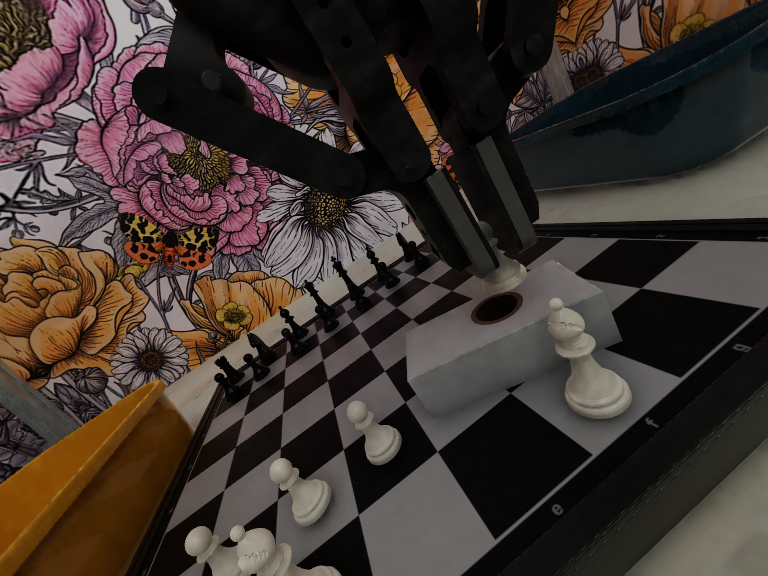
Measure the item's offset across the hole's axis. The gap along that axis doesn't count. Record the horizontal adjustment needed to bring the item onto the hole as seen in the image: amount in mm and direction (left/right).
7.8 mm left
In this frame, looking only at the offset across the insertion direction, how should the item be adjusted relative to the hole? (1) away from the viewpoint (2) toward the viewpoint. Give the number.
1
